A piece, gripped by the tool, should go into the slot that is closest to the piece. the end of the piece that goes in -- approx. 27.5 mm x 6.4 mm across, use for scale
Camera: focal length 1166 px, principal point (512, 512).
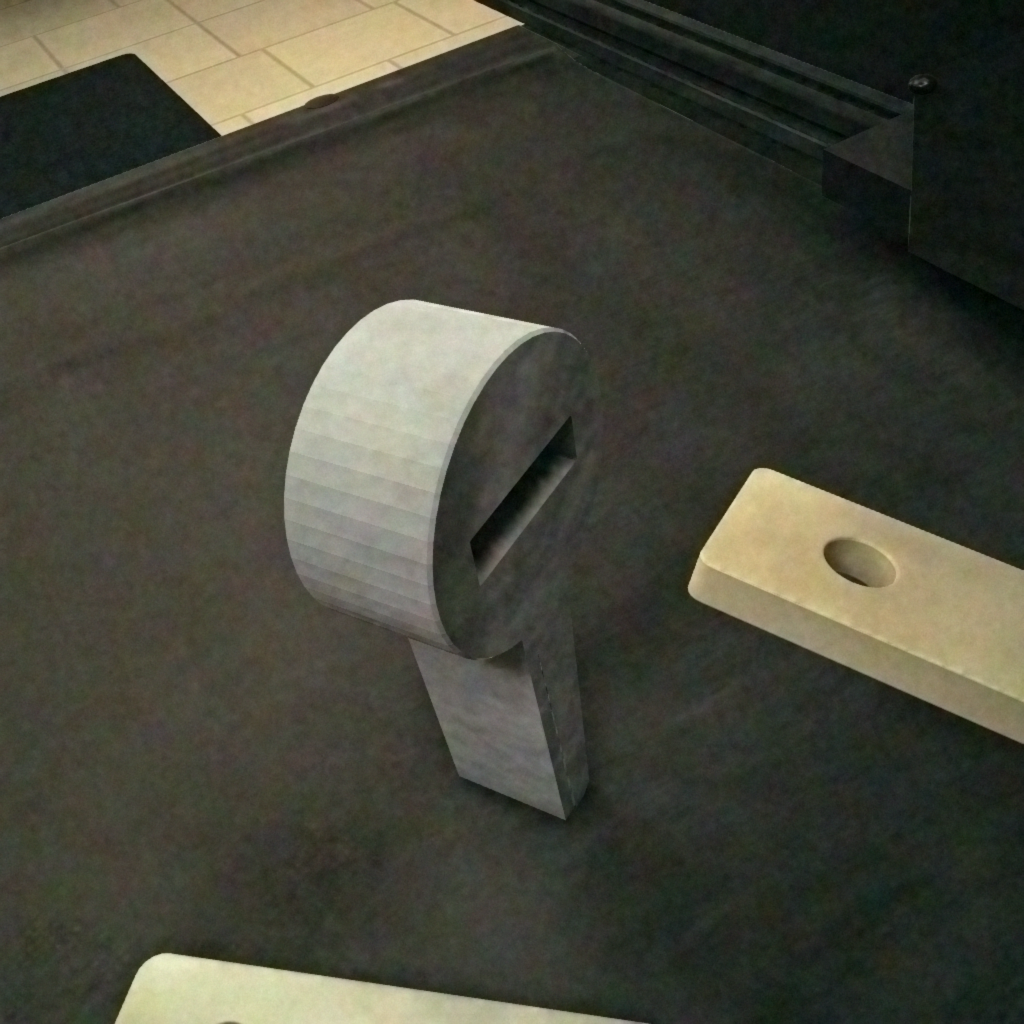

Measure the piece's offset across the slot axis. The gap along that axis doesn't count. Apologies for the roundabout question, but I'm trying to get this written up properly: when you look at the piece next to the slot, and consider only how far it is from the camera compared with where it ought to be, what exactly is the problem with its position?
It's too far from the camera
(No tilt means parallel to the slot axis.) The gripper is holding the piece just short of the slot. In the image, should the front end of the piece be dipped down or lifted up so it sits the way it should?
down
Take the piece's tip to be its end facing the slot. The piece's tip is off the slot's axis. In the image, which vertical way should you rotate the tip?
Down
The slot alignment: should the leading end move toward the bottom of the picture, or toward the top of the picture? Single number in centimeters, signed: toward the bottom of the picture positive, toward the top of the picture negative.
0.3
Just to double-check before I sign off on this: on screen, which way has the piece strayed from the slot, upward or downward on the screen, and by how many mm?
Upward, 3 mm
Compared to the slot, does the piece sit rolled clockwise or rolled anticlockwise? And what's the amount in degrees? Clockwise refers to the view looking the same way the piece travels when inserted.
13° clockwise
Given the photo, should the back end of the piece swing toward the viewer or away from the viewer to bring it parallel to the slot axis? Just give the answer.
Toward
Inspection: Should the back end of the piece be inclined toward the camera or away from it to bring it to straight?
The back end should be inclined 12° toward the camera.
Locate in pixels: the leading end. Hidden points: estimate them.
(719, 525)
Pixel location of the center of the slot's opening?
(527, 497)
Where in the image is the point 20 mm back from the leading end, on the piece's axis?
(858, 584)
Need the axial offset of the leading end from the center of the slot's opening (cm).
2.9
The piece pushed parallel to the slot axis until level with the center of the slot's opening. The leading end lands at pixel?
(537, 476)
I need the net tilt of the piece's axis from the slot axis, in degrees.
15
